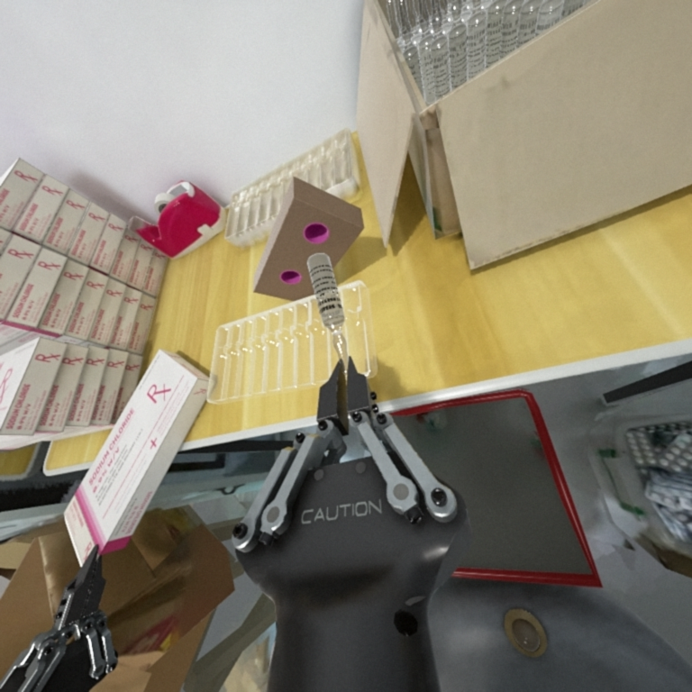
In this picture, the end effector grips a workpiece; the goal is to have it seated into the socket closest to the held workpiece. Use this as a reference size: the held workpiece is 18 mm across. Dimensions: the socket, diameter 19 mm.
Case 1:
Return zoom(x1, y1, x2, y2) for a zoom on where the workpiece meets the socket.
zoom(240, 180, 400, 340)
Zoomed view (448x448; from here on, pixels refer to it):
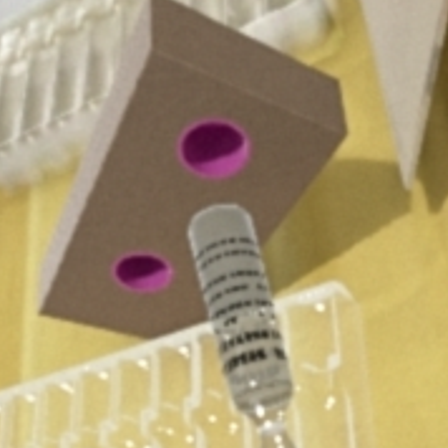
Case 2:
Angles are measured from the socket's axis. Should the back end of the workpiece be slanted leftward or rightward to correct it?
It should be slanted leftward.
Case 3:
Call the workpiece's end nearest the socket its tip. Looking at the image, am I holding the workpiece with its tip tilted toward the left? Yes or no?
Yes
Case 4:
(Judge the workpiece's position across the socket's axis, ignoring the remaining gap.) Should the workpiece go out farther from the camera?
No
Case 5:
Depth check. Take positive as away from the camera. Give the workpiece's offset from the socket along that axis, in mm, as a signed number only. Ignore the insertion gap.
+2.8
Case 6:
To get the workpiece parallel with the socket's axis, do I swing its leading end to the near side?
No
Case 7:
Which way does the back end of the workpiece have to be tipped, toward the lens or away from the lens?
Toward the lens
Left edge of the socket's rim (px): (181, 150)
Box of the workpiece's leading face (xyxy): [187, 203, 248, 238]
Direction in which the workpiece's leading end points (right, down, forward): [-0.25, -0.95, 0.17]
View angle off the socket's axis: 43°
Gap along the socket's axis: 23.9 mm
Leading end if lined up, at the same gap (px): (218, 214)
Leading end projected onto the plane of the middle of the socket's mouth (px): (214, 157)
